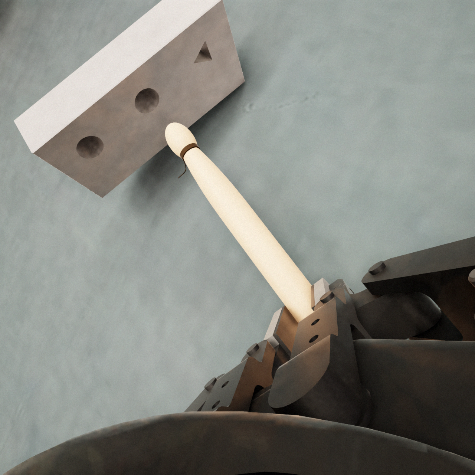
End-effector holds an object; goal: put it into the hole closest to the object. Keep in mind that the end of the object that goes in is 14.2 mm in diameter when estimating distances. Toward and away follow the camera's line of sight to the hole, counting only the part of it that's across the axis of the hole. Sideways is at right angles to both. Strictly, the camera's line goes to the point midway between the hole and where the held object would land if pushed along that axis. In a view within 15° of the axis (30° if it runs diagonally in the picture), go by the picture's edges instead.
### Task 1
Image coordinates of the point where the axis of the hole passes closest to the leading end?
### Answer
(167, 124)
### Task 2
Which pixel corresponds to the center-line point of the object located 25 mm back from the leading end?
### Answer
(194, 158)
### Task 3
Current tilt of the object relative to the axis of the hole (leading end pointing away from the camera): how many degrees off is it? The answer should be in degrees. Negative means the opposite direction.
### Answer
-9
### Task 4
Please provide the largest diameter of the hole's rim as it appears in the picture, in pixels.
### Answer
27
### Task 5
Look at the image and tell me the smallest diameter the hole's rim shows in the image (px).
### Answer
23
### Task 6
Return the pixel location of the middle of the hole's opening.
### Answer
(147, 101)
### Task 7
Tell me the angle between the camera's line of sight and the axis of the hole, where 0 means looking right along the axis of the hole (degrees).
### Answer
40
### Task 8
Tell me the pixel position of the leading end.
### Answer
(169, 125)
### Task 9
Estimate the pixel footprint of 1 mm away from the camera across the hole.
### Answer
1.5
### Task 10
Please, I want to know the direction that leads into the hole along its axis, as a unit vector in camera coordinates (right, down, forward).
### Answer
[-0.59, -0.71, 0.38]
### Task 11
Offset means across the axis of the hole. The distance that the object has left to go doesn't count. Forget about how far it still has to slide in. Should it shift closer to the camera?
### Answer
Yes
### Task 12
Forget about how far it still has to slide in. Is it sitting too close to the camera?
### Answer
No
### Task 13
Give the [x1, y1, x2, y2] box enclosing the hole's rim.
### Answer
[134, 88, 159, 113]
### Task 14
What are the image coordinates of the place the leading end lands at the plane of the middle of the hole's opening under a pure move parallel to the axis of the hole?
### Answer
(149, 102)
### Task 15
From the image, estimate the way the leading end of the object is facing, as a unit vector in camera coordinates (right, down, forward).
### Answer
[-0.58, -0.78, 0.22]
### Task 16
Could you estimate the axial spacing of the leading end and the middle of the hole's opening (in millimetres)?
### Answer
23.2
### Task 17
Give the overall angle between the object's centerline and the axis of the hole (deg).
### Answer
10
